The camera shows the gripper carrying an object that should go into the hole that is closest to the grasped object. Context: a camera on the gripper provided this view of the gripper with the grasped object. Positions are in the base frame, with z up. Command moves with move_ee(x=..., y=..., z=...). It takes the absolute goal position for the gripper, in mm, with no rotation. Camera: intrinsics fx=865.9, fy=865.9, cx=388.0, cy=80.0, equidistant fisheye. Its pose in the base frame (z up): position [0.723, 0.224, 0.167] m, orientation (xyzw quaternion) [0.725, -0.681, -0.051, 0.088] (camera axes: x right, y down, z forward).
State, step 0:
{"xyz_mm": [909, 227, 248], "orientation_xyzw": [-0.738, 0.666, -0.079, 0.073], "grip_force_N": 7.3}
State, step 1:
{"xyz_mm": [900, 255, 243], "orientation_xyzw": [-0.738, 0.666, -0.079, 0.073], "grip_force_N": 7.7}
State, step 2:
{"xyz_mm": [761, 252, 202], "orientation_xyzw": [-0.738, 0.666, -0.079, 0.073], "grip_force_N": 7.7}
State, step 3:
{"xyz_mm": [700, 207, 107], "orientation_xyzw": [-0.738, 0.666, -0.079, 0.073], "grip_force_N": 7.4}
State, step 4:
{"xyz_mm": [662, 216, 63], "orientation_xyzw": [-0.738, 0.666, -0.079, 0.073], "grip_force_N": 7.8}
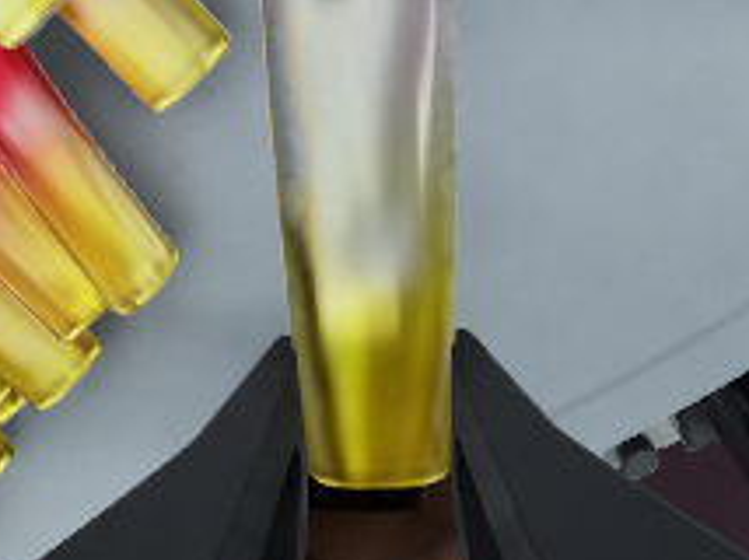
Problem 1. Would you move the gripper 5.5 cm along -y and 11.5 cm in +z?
move_ee(x=662, y=161, z=178)
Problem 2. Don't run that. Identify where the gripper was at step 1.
[900, 255, 243]
